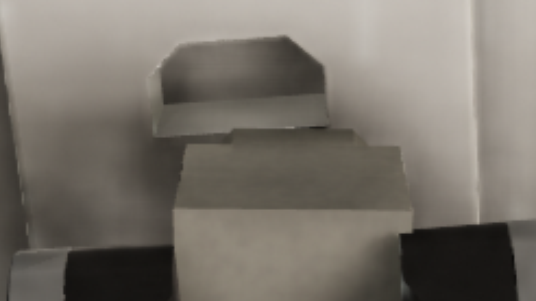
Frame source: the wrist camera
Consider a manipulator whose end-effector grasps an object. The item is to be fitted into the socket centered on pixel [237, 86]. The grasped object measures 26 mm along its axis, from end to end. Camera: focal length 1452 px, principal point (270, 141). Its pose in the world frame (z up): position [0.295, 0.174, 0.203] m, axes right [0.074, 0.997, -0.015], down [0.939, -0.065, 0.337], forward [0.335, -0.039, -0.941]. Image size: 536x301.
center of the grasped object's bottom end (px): (292, 164)
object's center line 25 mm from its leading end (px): (292, 266)
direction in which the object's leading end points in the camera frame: [0.02, -0.35, 0.94]
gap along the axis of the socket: 2.8 mm
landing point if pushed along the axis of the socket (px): (292, 155)
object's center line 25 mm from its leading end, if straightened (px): (292, 263)

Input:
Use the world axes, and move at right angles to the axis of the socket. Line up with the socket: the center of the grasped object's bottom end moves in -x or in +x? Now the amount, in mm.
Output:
-x, 8.2 mm

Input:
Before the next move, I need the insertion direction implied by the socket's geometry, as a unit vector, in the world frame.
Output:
[0.00, 0.00, -1.00]

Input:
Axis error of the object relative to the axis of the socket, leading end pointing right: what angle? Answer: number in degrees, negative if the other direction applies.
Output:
0

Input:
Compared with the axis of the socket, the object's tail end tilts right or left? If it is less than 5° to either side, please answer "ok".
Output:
ok

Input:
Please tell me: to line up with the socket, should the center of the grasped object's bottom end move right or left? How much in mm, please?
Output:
left, 6.3 mm

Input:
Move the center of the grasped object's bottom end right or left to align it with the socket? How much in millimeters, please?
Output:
left, 6.3 mm

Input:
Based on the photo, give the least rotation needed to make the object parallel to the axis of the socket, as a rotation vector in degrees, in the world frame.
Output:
[0, -1, 0]

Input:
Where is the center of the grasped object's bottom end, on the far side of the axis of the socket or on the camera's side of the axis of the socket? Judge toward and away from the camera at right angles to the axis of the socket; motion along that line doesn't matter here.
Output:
far side

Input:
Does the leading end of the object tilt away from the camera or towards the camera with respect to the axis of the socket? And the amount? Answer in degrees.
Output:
towards, 1°
